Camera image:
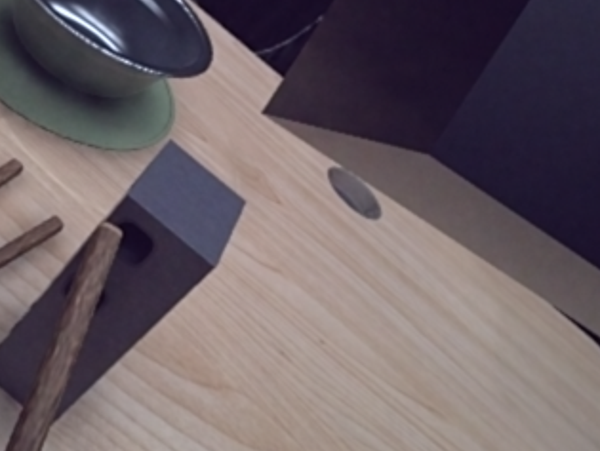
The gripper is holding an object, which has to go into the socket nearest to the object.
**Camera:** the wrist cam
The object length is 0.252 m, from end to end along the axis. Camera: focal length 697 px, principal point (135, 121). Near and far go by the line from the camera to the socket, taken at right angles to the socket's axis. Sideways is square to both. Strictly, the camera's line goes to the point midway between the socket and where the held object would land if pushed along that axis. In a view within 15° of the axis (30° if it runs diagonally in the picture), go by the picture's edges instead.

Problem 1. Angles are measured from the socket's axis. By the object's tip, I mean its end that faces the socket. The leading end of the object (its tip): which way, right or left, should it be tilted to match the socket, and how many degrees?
Right, 11°
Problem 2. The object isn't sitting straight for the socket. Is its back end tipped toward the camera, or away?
Away
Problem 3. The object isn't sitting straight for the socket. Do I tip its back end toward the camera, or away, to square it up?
Toward
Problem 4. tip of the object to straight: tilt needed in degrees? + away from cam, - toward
+8°
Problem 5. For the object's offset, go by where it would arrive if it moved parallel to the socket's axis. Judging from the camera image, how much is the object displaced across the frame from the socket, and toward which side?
6.9 mm toward the left
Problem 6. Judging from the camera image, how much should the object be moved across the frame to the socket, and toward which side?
6.9 mm toward the right
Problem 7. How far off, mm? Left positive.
6.9 mm
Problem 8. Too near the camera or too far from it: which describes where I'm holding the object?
Too near the camera.
